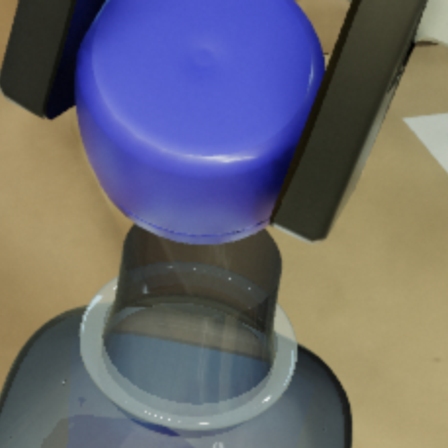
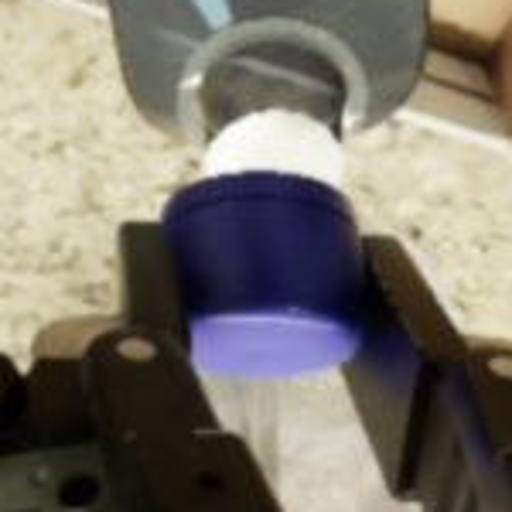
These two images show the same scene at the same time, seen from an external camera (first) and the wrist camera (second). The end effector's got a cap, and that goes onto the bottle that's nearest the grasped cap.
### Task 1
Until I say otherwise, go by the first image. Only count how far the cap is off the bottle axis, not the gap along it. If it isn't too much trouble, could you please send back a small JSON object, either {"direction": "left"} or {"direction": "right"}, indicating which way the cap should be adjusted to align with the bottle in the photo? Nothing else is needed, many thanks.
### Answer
{"direction": "right"}
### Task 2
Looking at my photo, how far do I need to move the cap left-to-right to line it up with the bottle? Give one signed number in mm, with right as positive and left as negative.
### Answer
+2 mm
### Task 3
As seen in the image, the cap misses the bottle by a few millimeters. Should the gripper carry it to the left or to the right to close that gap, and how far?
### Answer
To the right, 2 mm
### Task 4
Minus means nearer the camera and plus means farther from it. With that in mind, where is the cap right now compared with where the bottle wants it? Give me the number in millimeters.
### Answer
+4 mm
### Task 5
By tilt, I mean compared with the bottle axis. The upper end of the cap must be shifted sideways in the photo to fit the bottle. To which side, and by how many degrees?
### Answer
Right, 3°
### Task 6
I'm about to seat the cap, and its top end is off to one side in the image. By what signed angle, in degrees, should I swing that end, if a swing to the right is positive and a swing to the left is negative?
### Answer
3°
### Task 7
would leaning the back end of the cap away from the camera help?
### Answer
yes
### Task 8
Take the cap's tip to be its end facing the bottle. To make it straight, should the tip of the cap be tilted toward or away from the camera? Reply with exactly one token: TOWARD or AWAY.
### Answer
TOWARD
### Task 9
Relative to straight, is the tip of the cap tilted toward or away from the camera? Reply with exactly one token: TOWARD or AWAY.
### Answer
AWAY
